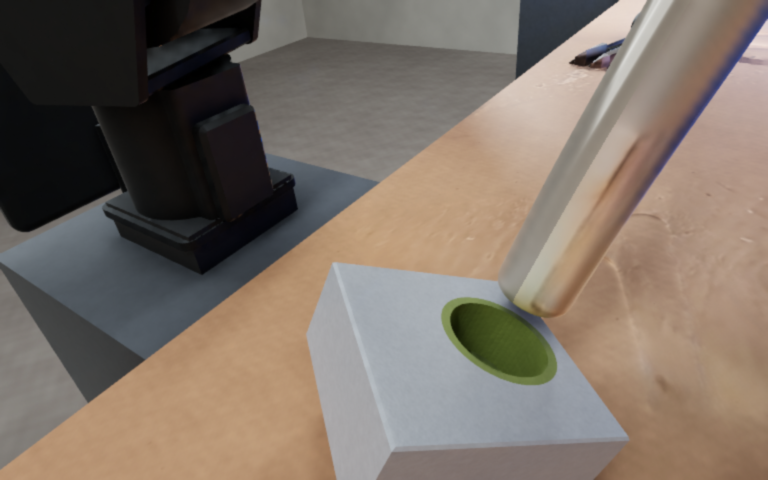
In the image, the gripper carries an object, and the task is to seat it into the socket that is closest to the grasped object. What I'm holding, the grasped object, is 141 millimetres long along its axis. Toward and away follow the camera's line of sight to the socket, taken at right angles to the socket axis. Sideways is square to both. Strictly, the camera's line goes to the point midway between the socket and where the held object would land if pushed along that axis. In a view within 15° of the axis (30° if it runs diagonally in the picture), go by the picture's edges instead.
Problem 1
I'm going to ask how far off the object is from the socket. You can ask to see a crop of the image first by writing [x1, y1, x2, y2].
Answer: [298, 0, 768, 470]
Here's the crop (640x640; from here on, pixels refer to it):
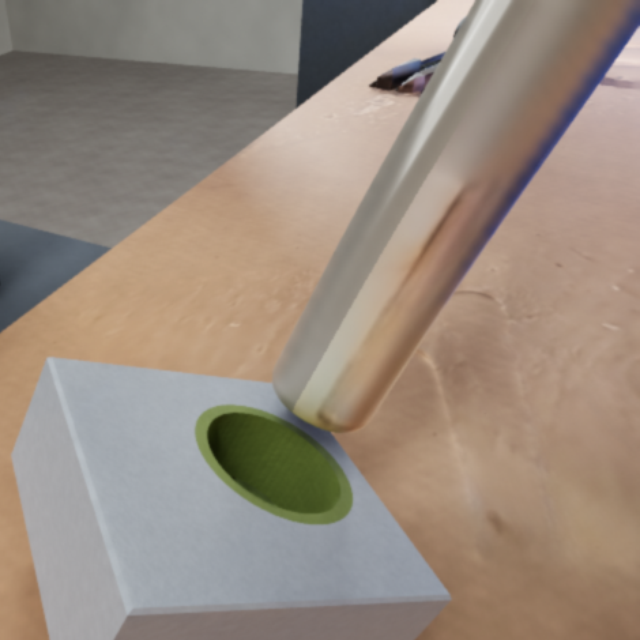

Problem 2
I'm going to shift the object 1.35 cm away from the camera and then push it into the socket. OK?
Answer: Not yet. That move goes the wrong way. Swing the object's rear end 3° away from the camera, pivoting on its leading end. Shift the object 1.35 cm toward the camera. Then push it straight in.

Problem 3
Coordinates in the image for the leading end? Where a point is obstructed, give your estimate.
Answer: (315, 401)

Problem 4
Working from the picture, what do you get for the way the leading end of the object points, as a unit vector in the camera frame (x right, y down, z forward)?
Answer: [-0.30, 0.80, 0.53]

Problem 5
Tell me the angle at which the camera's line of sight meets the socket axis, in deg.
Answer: 57°

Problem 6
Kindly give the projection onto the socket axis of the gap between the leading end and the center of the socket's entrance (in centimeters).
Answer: 0.66 cm

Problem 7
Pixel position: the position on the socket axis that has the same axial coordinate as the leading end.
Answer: (291, 431)

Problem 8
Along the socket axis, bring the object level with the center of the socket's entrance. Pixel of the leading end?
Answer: (299, 428)

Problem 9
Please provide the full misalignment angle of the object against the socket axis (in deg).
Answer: 3°
